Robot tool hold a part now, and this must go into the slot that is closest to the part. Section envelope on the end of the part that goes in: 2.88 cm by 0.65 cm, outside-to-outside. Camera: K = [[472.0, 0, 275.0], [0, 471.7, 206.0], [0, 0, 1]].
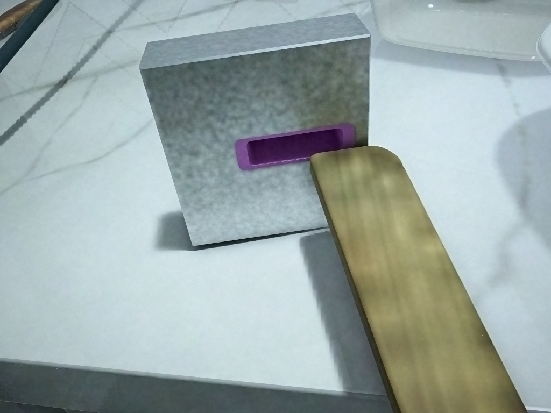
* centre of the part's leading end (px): [350, 153]
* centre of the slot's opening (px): [295, 147]
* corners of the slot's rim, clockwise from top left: [245, 141], [342, 127], [343, 152], [250, 166]
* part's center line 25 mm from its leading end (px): [369, 202]
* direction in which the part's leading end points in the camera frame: [-0.11, -0.66, 0.74]
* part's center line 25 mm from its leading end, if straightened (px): [369, 198]
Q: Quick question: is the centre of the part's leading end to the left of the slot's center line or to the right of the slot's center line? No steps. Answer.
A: right
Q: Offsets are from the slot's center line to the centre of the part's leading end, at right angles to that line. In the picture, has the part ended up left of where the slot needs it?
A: No
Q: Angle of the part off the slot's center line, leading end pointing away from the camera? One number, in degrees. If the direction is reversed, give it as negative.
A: -3.9
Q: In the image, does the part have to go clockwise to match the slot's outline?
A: No.
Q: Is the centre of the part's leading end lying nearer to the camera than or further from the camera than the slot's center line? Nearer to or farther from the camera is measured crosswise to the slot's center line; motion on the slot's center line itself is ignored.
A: further
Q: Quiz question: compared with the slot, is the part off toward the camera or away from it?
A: Away from it
